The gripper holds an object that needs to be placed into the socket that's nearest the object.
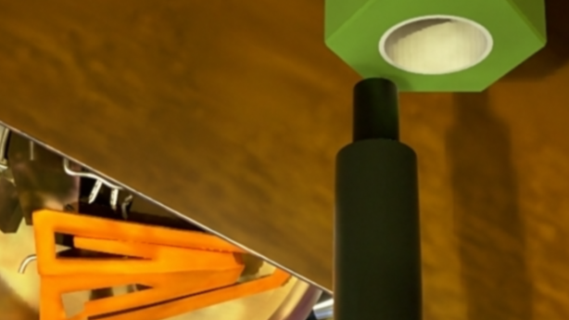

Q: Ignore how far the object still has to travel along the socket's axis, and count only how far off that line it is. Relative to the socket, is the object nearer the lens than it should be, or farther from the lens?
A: Farther
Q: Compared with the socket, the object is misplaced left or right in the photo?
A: Left
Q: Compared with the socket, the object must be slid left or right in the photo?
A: Right
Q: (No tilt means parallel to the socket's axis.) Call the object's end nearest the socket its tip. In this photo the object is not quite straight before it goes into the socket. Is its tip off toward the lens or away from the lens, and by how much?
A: Away from the lens, 2°
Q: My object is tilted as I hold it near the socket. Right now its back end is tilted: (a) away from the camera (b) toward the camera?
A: b
